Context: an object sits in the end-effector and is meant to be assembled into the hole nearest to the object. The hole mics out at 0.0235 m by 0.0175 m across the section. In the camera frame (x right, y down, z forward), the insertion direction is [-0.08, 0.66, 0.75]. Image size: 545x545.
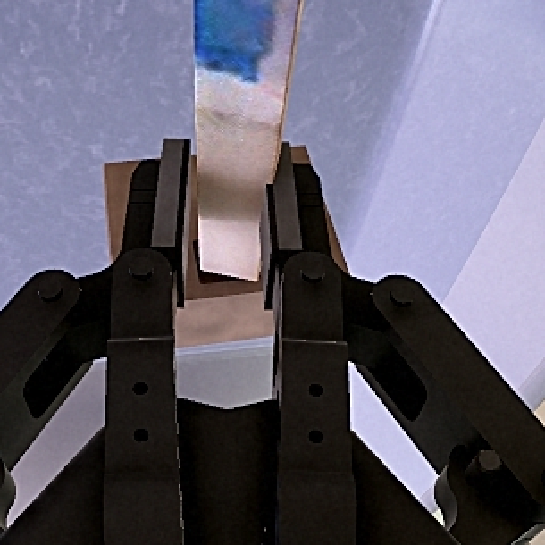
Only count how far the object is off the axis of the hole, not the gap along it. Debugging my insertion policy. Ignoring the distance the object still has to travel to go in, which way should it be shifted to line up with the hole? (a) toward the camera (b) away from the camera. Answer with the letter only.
b

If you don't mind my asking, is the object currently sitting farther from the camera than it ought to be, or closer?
closer

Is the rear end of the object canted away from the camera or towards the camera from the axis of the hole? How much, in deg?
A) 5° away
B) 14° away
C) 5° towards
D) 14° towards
D

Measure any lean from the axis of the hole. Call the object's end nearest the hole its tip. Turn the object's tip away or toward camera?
toward

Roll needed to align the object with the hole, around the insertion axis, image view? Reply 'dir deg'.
ccw 21

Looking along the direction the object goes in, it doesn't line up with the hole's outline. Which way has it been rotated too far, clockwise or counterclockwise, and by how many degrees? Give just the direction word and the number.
clockwise 21

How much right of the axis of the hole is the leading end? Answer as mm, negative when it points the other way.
-0.1

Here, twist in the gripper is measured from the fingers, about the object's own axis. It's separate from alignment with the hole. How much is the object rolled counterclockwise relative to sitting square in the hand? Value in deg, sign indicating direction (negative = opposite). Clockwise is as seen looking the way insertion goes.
-11

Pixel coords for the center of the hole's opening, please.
(233, 257)

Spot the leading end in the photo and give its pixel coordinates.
(232, 258)

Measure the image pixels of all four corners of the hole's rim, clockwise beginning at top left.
(191, 240), (264, 232), (275, 275), (199, 284)

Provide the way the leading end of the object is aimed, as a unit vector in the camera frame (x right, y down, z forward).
[-0.08, 0.45, 0.89]

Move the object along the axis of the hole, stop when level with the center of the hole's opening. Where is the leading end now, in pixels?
(232, 264)
